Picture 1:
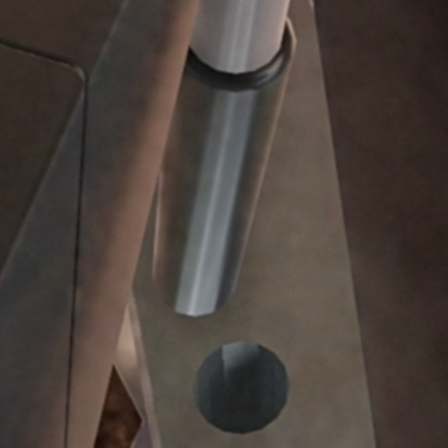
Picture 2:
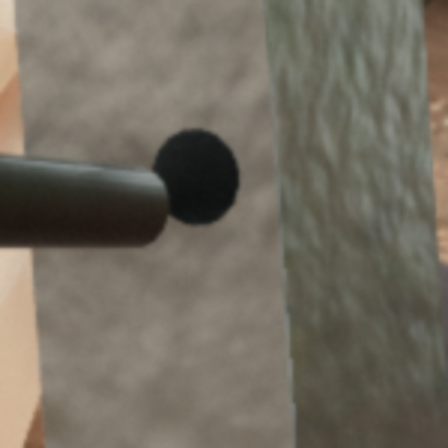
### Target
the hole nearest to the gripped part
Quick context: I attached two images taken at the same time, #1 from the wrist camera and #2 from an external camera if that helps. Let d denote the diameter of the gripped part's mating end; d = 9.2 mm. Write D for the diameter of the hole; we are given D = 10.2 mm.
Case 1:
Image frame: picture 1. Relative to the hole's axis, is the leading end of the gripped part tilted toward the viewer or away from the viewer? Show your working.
If it were straight, the gripped part would be seen about 31° from end-on
It's seen about 26° from end-on
Its rear end leans 31 - 26 = 5° toward the viewer, so its leading end points away from the viewer
Answer: away
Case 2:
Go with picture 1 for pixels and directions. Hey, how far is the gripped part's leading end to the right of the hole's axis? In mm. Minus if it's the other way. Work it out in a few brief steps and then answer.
Leading end at x=194, y=281, hole at x=241, y=386
Gap along the axis ≈ 20.1 mm
Pushed straight in, it lands at x=201, y=381
Its miss has a component of 39.2 px to the left
Scale that way ≈ 9.32 px/mm
Offset = 39.2 / 9.32 = 4.2 mm
Answer: -4.2
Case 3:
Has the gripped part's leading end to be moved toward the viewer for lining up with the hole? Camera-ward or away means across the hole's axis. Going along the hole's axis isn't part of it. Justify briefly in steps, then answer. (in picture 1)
Picture 1: leading end at x=194, y=281, hole at x=241, y=386
Picture 2: leading end at x=143, y=207, hole at x=195, y=177
Let g be the gap along the axis, d the offset away from picture 1's camera, and s the offset to the right in picture 1
s ≈ -4.2 mm
In picture 1 it looks 10.0 mm out along the axis: 0.45 g + 0.89 d + 0.02 s = 10.0
In picture 2 it looks 2.1 mm across the axis (down is positive): 0.97 d - 0.26 s = 2.1
Solving: g = 20.4 mm, d = 1.0 mm
Answer: yes
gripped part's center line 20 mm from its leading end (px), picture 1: x=210, y=181
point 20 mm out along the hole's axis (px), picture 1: x=237, y=288
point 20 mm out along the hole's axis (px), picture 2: x=107, y=192
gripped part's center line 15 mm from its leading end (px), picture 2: x=59, y=203
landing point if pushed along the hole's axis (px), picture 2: x=230, y=191
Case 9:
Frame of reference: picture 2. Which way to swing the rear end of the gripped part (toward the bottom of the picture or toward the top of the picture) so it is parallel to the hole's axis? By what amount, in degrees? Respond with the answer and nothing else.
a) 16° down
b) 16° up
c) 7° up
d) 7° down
d
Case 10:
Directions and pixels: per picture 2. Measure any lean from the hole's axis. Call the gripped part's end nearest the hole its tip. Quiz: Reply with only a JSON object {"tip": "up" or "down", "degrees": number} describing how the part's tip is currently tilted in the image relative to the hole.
{"tip": "down", "degrees": 7}
